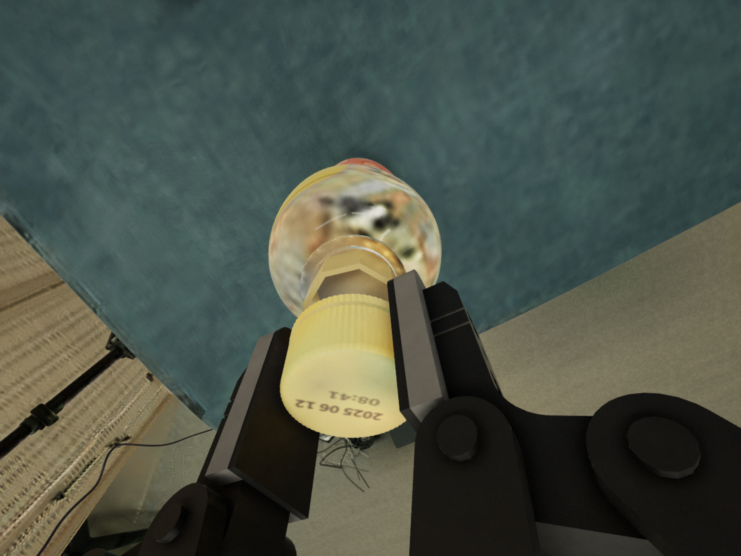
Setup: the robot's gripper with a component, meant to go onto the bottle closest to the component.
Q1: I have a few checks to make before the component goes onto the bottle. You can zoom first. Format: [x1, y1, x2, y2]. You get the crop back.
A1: [250, 190, 490, 430]
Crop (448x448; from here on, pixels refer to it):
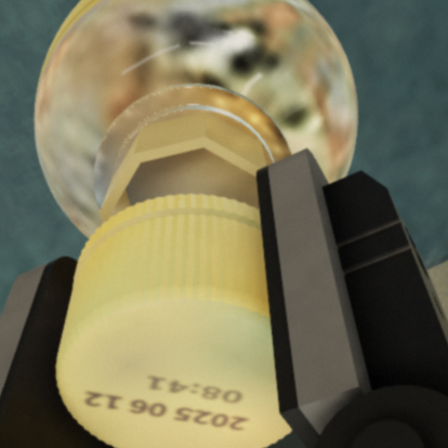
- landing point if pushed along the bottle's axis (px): [194, 263]
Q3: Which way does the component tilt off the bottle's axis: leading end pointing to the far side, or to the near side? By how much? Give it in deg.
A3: near side, 14°
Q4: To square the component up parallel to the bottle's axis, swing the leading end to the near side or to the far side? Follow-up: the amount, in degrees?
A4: far side, 14°
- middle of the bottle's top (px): [192, 224]
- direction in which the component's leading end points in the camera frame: [-0.01, -0.56, 0.83]
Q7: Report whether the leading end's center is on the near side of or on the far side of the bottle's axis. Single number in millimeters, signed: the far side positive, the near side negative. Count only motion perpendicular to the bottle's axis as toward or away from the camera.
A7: 6.2
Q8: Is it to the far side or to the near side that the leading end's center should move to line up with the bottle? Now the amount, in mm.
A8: near side, 6.2 mm
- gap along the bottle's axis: 5.8 mm
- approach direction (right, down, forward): [-0.02, -0.34, 0.94]
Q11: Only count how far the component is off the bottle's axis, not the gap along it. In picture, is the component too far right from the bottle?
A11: Yes
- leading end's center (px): [193, 285]
